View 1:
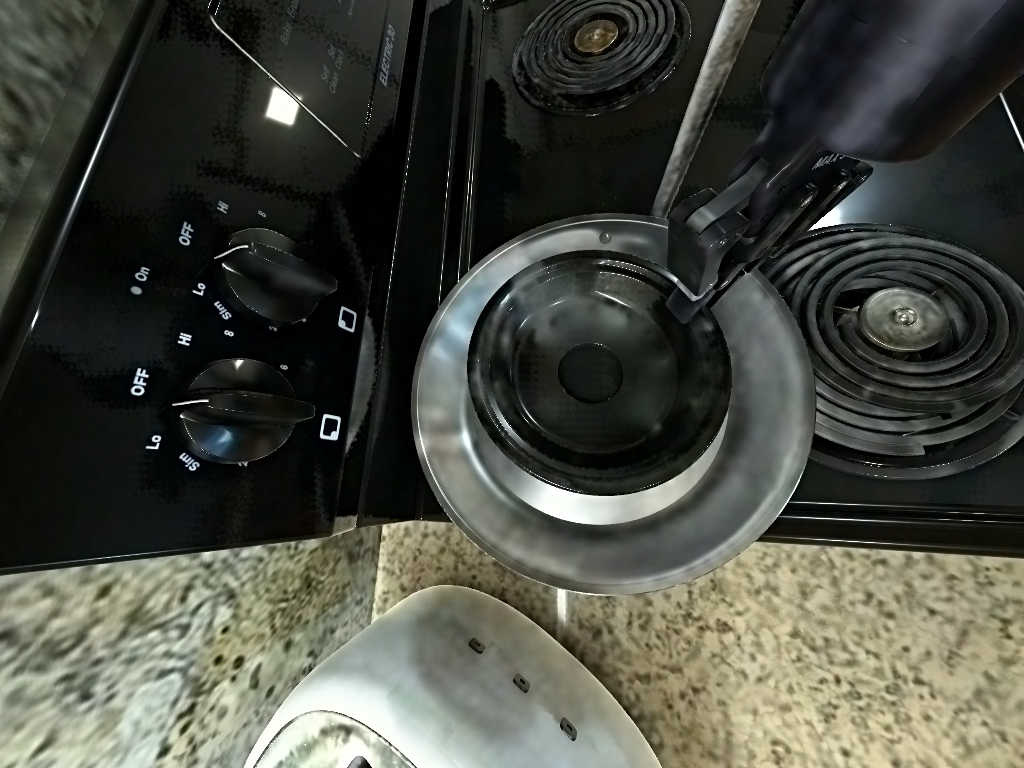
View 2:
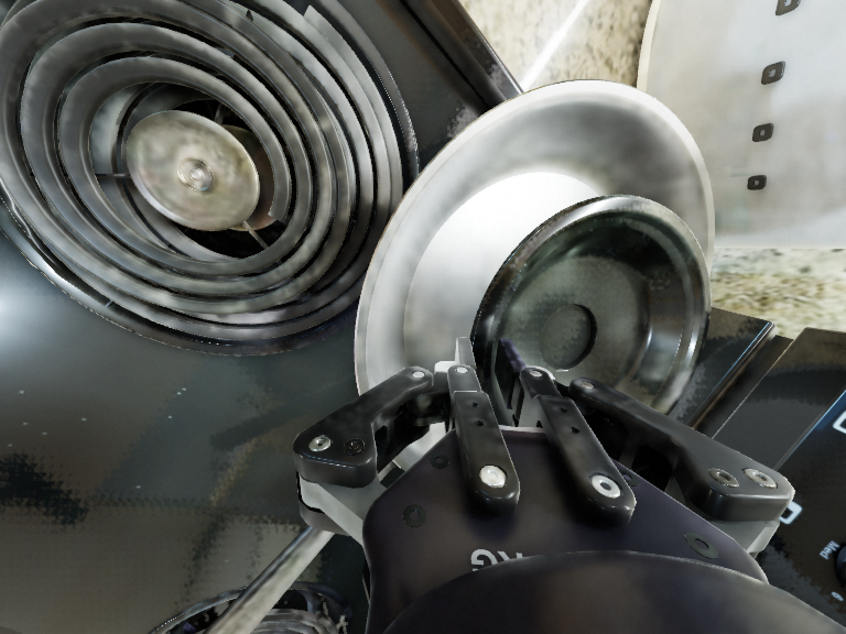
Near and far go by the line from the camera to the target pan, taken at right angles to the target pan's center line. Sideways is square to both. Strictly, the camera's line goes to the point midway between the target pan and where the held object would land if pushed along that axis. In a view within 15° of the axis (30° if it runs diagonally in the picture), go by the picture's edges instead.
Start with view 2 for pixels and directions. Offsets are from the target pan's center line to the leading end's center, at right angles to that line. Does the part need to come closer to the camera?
No.
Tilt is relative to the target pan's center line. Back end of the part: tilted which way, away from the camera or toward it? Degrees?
Toward the camera, 7.3°
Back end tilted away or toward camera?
toward
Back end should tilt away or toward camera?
away
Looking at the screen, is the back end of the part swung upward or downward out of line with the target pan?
upward
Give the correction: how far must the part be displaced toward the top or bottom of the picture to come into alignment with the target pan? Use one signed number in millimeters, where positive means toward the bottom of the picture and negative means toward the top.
-2.2 mm
